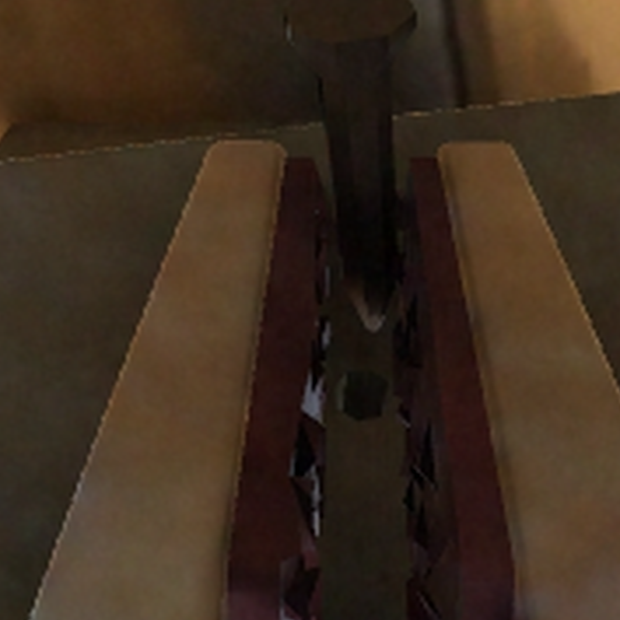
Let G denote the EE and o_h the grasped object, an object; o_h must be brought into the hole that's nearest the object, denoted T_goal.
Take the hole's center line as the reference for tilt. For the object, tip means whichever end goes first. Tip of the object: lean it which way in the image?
Left
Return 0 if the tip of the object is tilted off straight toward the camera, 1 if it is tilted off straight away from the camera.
0
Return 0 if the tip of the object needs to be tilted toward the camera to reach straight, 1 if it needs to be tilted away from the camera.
1
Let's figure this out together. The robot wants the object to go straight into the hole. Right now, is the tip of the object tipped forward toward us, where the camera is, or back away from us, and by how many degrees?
Forward toward us, 13 degrees.
